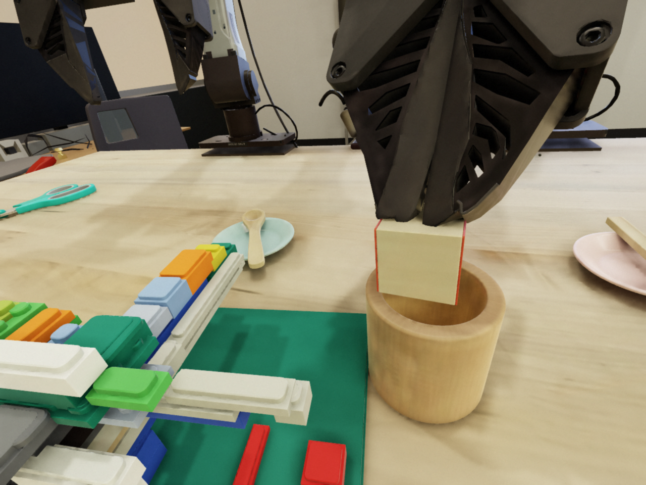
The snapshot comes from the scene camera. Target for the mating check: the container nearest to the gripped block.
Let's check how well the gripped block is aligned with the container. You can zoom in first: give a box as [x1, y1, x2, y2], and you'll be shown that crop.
[350, 160, 590, 400]
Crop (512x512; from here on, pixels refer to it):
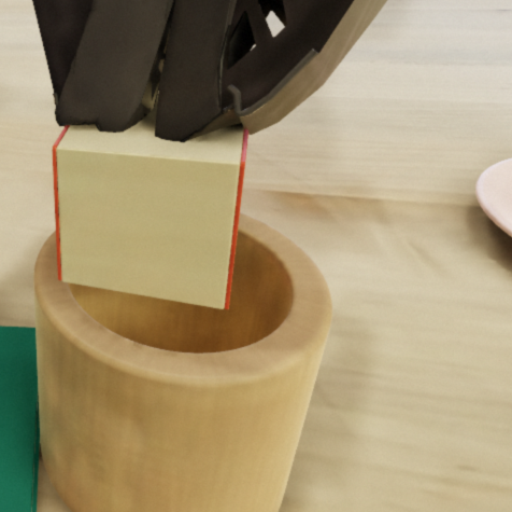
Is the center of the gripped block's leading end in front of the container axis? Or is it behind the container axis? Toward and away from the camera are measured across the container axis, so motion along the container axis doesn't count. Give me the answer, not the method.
in front
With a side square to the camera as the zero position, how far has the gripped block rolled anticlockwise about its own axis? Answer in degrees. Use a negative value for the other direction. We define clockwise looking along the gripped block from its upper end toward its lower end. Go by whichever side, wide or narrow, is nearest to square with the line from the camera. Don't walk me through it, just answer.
-8
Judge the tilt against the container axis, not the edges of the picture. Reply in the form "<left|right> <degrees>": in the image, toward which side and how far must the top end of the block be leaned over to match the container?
right 2
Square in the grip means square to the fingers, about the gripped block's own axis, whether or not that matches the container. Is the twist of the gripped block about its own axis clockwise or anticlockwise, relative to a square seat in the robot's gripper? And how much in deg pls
anticlockwise, 10°
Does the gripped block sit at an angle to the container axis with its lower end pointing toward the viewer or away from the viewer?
toward
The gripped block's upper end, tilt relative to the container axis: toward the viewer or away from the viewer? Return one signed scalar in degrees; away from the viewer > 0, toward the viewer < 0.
+2
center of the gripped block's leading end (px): (151, 250)
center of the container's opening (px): (173, 271)
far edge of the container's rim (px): (177, 212)
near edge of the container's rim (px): (168, 349)
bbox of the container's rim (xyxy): [66, 211, 291, 351]
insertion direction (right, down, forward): [0.10, 0.85, 0.51]
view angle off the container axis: 51°
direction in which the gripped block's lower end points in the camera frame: [0.12, 0.87, 0.47]
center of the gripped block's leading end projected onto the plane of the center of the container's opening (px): (148, 282)
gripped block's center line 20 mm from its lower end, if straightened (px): (158, 164)
